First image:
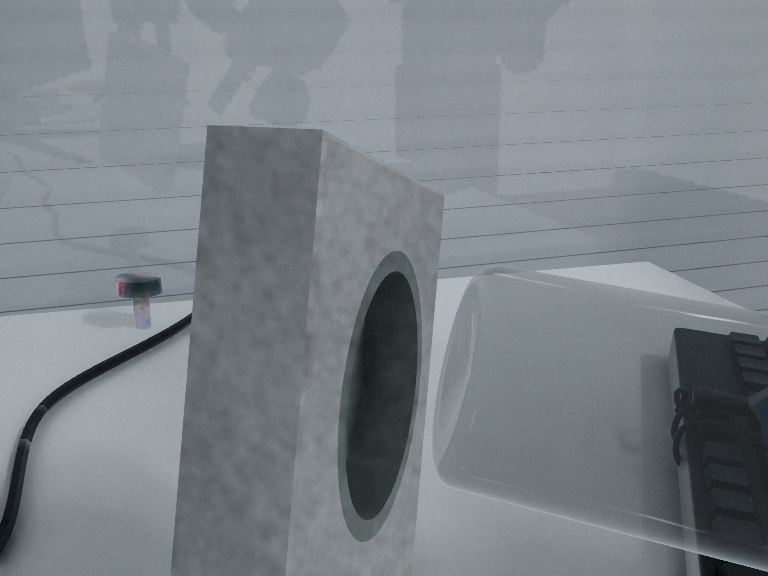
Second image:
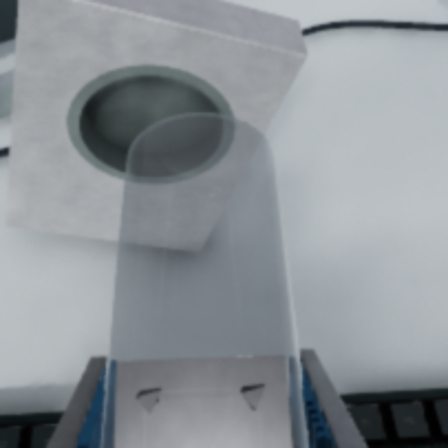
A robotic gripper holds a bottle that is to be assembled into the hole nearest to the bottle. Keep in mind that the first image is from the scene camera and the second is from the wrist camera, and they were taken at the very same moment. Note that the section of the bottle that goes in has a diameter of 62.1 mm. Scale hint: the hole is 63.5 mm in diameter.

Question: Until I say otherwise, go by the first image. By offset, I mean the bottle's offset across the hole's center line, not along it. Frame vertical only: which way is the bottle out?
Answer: Toward the top
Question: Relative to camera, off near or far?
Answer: Far
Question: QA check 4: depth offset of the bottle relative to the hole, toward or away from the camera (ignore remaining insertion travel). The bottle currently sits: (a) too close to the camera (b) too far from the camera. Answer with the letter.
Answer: b
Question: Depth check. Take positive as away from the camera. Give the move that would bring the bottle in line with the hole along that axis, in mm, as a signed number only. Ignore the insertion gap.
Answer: -19.7
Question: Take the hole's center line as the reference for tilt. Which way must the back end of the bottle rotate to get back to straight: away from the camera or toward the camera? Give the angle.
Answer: Toward the camera, 2°
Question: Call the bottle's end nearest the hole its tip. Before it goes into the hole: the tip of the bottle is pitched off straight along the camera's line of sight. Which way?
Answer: Toward the lens
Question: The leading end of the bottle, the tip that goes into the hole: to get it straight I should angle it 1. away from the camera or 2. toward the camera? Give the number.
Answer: 1
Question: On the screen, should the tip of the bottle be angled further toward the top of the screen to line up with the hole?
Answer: No
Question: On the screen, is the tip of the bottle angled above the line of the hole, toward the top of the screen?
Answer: Yes
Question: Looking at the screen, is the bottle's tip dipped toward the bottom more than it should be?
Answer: No
